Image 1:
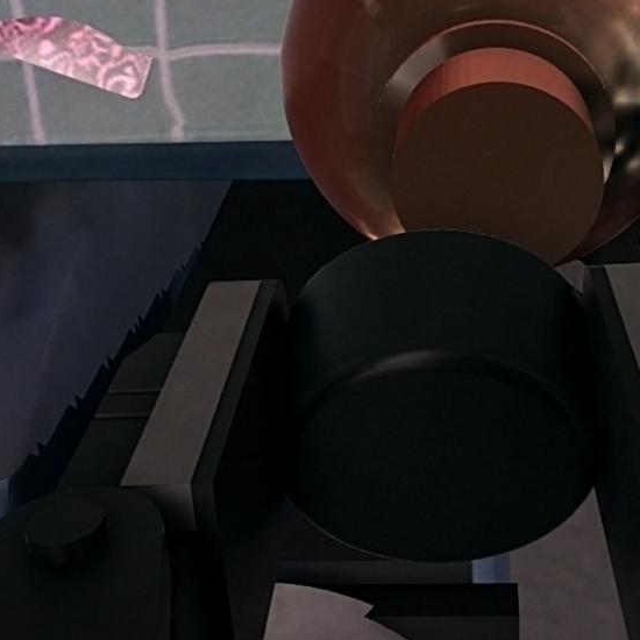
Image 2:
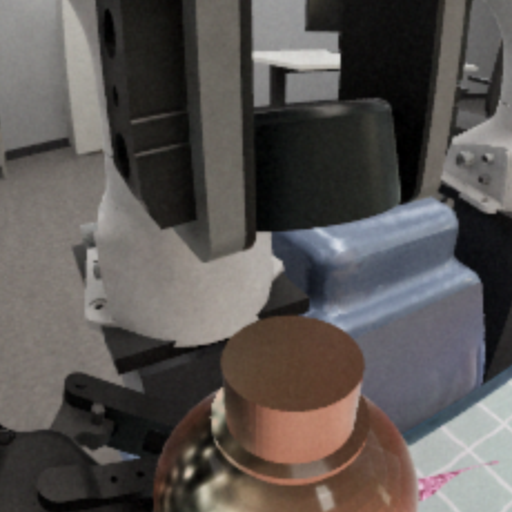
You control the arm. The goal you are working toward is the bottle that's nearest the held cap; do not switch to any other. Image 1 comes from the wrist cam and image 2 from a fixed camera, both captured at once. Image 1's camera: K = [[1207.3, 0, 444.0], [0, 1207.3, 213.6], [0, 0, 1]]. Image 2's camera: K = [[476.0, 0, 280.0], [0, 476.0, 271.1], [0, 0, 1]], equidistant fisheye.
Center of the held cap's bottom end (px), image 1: (437, 344)
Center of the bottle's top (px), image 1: (497, 184)
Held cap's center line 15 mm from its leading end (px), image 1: (438, 460)
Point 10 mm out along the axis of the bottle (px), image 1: (499, 218)
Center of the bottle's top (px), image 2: (292, 358)
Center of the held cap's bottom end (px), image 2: (307, 207)
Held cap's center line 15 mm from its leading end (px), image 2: (296, 116)
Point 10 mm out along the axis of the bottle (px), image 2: (294, 312)
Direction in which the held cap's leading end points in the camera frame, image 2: [0.13, 0.94, 0.32]
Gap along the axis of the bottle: 24.1 mm
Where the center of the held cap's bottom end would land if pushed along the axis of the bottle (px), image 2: (301, 323)
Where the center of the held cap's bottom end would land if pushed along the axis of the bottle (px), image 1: (442, 243)
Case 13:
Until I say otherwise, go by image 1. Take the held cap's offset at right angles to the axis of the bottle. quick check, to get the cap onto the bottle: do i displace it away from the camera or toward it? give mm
toward the camera, 7.6 mm
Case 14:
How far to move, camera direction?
7.6 mm toward the camera.
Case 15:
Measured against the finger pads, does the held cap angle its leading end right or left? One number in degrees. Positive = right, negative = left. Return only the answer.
1
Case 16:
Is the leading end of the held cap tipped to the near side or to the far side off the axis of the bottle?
Near side
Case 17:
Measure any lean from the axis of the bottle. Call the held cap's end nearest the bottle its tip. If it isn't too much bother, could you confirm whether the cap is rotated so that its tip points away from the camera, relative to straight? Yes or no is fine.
No
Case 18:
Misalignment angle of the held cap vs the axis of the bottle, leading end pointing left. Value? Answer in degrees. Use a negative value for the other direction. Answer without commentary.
1
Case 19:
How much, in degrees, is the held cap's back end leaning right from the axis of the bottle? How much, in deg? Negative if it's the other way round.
1
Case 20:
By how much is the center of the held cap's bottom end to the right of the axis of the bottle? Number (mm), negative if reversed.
-6.6
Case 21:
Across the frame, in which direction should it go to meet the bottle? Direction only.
right
